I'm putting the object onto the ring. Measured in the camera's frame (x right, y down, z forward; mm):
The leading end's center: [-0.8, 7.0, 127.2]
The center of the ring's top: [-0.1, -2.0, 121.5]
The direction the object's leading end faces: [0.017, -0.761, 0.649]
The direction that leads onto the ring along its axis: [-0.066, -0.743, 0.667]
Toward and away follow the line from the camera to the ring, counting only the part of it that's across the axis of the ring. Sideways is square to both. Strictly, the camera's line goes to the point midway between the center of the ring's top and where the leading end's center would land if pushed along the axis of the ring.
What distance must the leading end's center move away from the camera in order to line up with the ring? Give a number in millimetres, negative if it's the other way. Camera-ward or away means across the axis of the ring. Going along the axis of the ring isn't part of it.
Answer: -10.2
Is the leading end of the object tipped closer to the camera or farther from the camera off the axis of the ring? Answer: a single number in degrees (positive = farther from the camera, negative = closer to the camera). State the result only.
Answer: -1
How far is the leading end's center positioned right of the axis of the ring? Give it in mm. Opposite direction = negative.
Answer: -1.5
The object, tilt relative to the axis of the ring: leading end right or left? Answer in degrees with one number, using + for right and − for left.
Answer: 5
